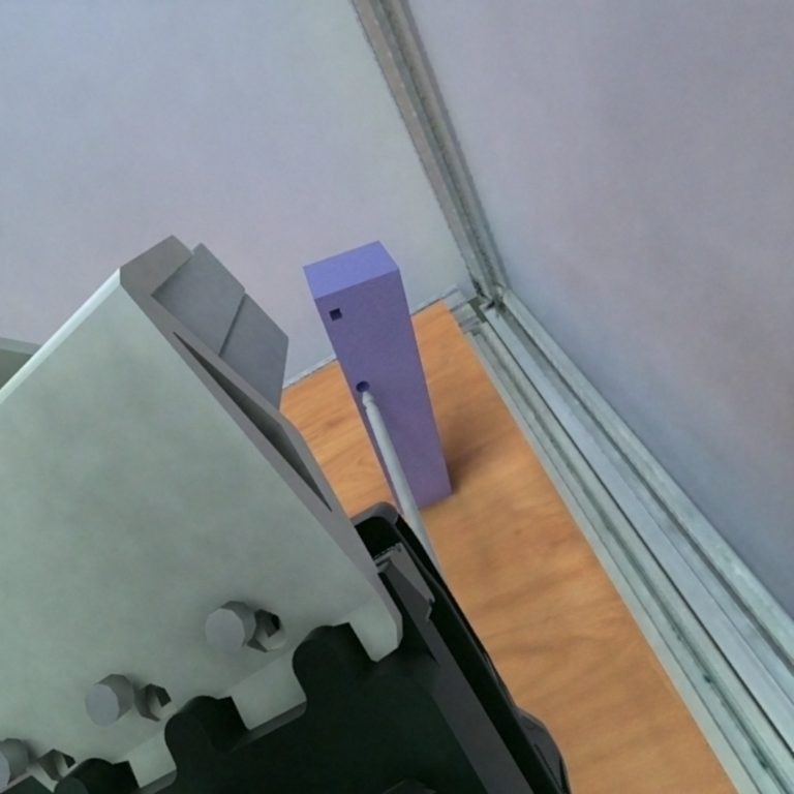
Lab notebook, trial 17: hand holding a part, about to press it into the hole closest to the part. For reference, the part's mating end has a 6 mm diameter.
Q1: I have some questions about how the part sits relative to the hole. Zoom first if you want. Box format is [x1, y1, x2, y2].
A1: [330, 340, 440, 450]
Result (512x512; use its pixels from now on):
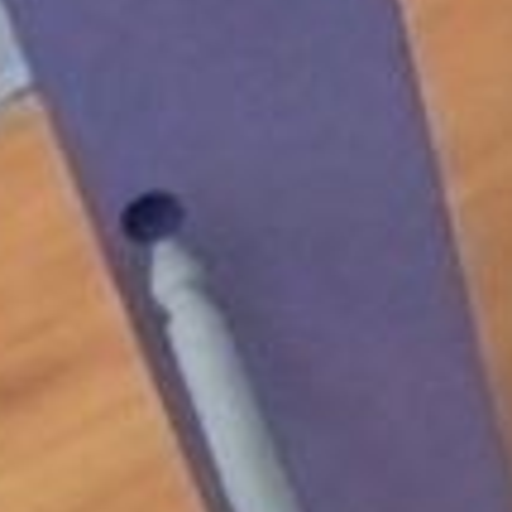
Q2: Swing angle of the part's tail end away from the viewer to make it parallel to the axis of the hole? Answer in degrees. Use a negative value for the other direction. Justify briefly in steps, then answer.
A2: If it were straight, the part would be seen about 41° from end-on
It's seen about 52° from end-on
Its tail end leans 52 - 41 = 11° away from the viewer, so its leading end points toward the viewer
Answer: -11
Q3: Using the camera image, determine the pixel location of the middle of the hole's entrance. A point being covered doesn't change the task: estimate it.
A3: (152, 218)
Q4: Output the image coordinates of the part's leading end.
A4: (164, 244)
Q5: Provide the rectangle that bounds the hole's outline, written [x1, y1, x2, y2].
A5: [120, 190, 184, 244]
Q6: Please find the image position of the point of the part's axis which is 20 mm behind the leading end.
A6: (217, 382)
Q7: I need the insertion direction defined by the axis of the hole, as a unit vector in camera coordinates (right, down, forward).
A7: [-0.29, -0.61, 0.73]
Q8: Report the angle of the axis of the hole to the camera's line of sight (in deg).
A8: 40
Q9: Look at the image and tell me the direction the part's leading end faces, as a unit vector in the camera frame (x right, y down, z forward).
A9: [-0.32, -0.74, 0.59]
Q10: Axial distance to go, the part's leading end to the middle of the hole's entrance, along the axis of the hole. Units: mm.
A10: 4.9 mm
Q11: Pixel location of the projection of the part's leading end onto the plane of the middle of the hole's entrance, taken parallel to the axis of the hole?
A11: (154, 218)
